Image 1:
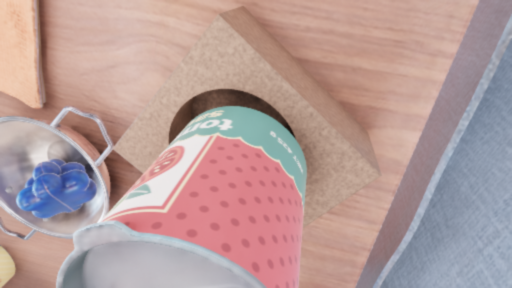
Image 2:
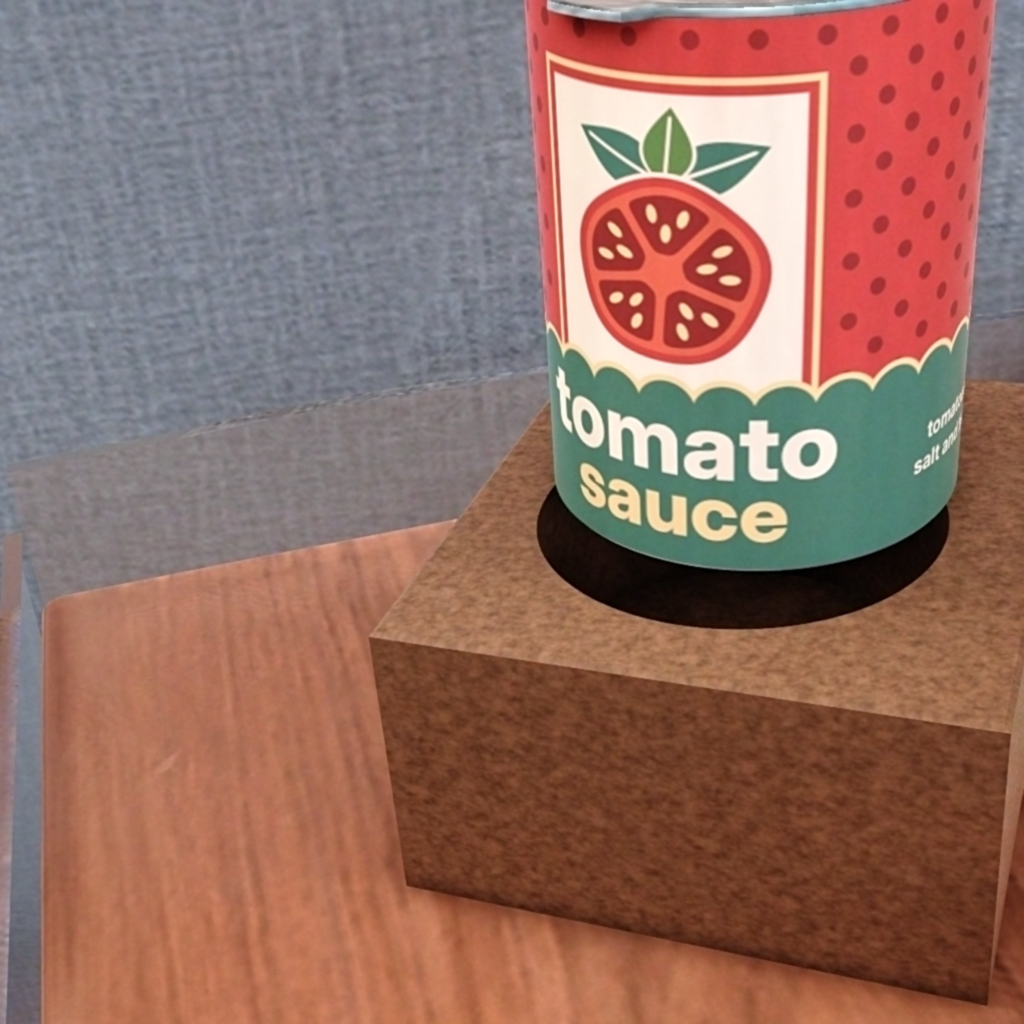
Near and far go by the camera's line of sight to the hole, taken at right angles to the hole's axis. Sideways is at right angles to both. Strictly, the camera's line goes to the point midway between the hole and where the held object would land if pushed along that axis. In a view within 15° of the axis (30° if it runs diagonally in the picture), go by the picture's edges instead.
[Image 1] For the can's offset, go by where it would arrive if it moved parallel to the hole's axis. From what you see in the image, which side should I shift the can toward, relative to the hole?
The left
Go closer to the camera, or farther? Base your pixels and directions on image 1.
Closer.
